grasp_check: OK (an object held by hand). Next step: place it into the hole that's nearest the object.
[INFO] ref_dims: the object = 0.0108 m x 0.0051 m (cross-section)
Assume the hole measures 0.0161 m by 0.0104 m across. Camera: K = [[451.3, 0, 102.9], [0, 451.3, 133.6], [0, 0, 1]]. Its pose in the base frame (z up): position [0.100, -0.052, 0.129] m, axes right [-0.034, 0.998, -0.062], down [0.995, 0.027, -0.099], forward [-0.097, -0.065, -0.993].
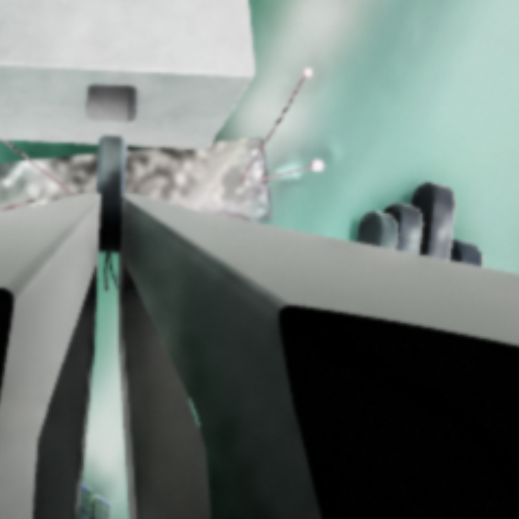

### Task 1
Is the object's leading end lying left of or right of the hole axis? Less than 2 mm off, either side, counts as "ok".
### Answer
ok

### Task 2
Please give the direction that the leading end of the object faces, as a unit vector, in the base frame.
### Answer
[-1.00, 0.00, 0.00]

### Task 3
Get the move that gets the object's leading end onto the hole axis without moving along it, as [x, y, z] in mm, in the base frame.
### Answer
[0.6, -0.6, -1.8]

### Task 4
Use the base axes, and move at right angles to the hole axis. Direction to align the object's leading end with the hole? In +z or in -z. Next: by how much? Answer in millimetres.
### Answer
-z, 1.8 mm

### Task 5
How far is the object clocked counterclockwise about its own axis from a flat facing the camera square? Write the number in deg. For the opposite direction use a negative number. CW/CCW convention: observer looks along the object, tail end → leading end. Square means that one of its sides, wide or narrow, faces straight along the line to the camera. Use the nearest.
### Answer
-1

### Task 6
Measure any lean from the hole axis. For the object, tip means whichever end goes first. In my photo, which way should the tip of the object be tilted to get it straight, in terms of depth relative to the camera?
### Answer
Away from the camera

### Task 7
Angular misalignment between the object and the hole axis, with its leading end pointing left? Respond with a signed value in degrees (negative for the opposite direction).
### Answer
1

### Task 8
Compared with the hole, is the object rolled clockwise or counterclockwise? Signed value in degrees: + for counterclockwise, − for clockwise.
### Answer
0

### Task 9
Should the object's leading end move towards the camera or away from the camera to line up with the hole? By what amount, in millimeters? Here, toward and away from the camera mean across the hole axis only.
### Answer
Away, 1.9 mm

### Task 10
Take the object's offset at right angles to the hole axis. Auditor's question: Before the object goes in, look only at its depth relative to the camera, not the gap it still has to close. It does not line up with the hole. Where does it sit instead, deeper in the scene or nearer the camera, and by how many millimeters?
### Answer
Nearer the camera, 1.9 mm

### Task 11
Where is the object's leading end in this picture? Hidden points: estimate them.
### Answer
(112, 135)

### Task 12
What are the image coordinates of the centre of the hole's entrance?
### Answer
(111, 104)

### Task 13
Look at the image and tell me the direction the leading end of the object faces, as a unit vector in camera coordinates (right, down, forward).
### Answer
[0.03, -0.99, 0.10]

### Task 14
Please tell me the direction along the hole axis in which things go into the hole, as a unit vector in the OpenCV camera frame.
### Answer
[0.05, -0.92, 0.39]

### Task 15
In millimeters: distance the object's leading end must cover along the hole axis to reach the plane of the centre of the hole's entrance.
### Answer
7.3 mm

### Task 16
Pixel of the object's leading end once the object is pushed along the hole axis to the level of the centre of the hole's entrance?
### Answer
(114, 100)
